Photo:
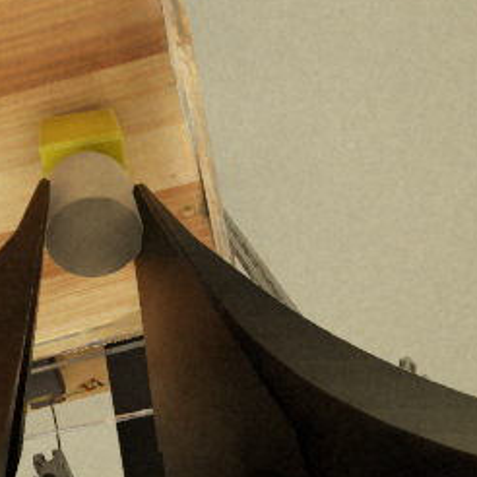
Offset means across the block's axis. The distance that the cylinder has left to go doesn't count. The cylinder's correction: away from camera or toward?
Toward the camera.
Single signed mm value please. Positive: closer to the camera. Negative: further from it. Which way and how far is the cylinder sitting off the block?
-3.1
